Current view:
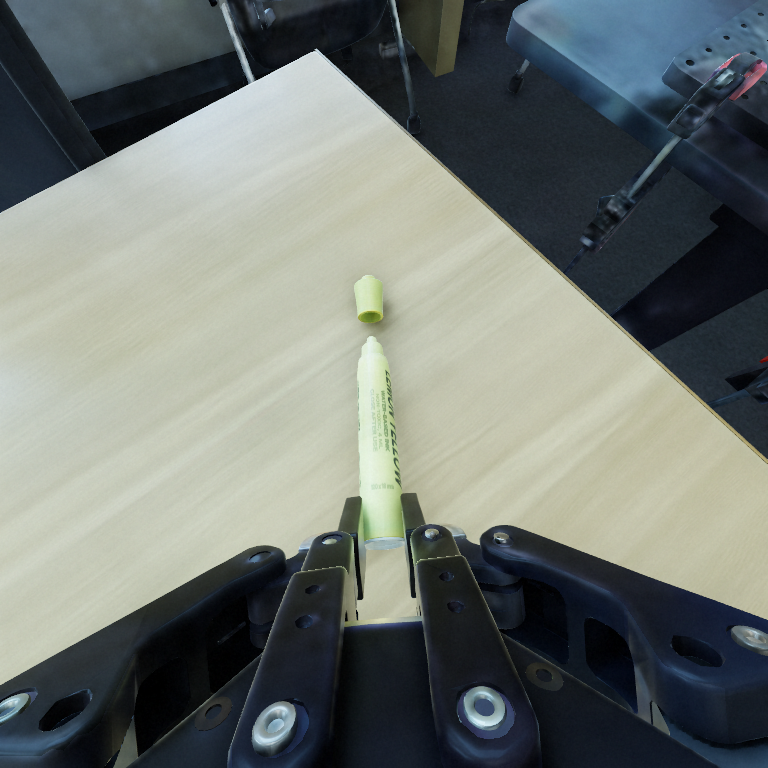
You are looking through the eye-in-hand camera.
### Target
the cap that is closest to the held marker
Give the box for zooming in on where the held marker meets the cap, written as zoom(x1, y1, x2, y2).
zoom(310, 280, 440, 410)
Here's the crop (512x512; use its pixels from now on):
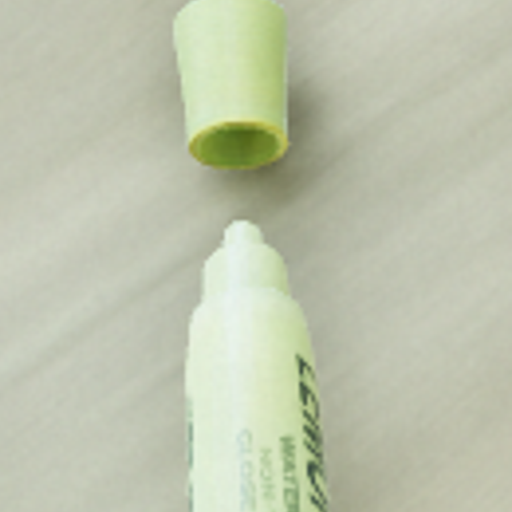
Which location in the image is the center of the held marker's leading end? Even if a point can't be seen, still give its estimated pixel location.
(241, 224)
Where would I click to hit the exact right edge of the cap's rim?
(279, 144)
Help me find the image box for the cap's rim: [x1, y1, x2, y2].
[197, 126, 279, 166]
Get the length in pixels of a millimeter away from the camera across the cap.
3.1
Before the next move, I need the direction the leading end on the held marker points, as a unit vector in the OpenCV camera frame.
[-0.07, -0.80, 0.59]
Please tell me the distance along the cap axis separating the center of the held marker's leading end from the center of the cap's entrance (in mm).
17.4 mm
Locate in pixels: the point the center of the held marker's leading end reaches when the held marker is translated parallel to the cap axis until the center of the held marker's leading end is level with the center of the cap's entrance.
(235, 119)
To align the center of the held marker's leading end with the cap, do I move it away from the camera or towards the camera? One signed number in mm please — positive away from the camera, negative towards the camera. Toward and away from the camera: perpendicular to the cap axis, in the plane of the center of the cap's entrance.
8.7
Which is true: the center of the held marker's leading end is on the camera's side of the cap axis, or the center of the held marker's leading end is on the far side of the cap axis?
Camera's side
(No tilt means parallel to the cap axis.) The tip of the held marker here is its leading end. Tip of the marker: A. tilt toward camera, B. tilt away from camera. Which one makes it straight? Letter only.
A
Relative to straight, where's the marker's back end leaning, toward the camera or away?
It's leaning toward the camera.
